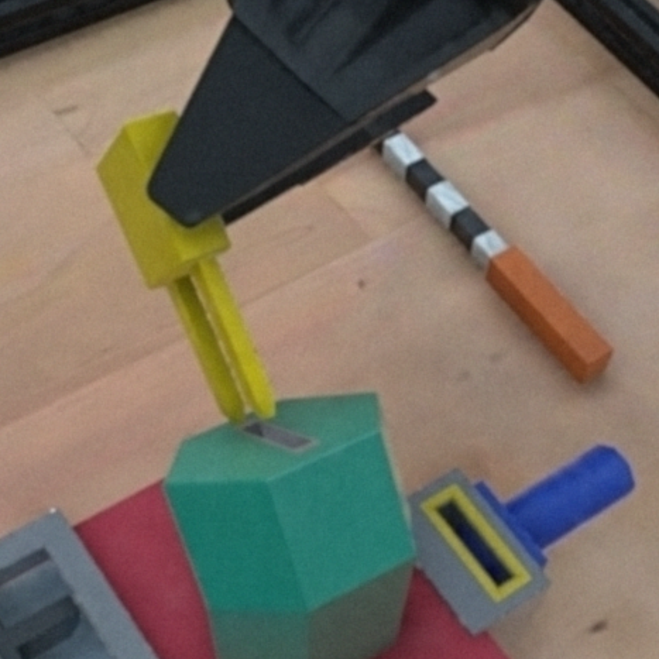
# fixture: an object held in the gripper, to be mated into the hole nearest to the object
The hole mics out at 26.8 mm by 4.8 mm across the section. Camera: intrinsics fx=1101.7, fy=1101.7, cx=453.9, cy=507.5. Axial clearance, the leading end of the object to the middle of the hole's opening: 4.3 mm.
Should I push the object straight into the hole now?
No. Tilt the object's back end 5° right and 13° to the near side, pivoting on its leading end. Move the object 0.0033 m right. Then push it straight in.
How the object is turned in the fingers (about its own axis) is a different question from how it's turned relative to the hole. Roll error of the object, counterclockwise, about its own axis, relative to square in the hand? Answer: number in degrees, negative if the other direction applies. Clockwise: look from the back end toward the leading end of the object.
10
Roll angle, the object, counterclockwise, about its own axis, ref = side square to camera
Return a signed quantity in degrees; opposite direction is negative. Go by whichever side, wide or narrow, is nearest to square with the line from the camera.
18
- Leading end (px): (253, 420)
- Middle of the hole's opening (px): (274, 434)
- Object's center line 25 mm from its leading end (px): (205, 308)
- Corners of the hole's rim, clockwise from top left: (239, 429), (258, 421), (313, 440), (293, 449)
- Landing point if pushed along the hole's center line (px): (259, 439)
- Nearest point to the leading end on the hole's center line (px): (268, 416)
